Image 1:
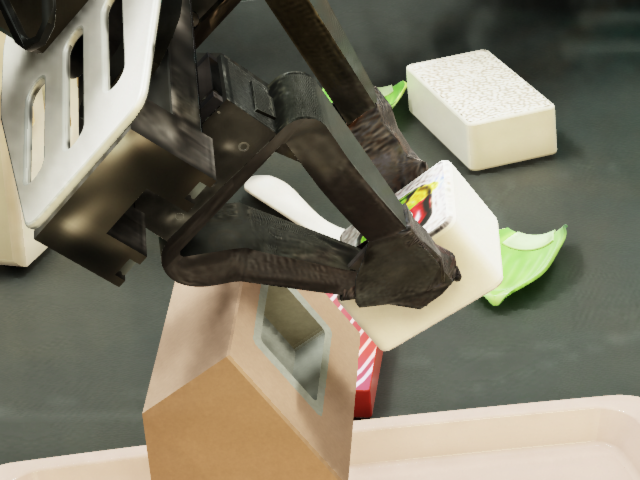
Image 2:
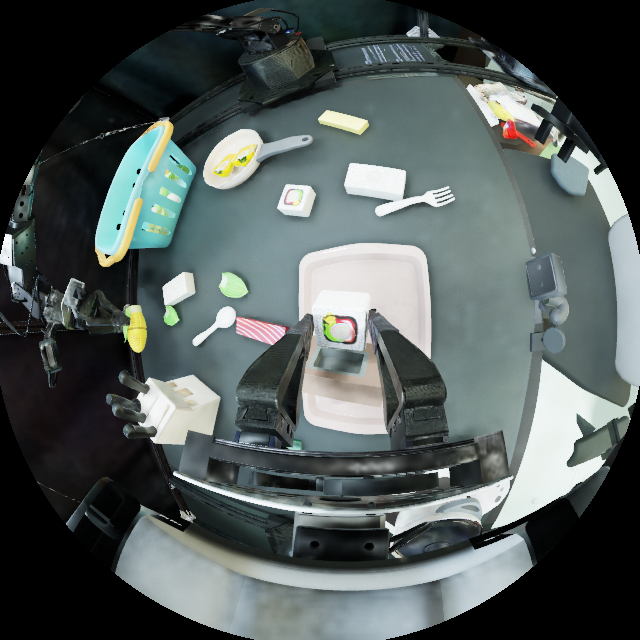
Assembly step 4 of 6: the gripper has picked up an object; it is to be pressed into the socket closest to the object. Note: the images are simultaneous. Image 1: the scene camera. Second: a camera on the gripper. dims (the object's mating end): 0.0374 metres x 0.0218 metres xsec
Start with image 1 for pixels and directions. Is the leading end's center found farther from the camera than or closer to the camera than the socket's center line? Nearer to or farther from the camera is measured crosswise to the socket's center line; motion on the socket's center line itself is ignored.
Closer
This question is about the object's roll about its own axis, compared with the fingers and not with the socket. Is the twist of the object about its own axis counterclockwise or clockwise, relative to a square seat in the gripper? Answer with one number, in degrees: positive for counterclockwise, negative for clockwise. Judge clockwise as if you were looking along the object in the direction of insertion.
-10.6
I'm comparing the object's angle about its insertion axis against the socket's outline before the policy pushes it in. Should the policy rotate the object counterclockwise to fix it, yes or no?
No.
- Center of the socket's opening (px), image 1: (293,334)
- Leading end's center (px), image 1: (359,294)
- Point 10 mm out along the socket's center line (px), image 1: (322,315)
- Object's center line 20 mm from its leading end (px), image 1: (420,254)
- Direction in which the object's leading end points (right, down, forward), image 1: [-0.79, 0.52, 0.31]
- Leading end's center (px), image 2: (342,341)
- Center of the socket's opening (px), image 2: (339,360)
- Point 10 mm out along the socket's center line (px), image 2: (338,351)
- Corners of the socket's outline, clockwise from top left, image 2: (321,347), (364,353), (359,374), (312,366)
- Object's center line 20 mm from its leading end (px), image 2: (342,320)
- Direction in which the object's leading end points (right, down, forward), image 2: [0.07, 0.81, 0.58]
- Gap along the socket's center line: 23 mm
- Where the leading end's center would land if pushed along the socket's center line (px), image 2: (343,361)
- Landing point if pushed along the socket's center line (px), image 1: (291,340)
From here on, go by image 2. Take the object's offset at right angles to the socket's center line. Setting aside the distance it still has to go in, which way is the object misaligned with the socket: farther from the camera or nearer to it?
Nearer
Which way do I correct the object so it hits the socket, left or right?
left
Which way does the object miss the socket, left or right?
right
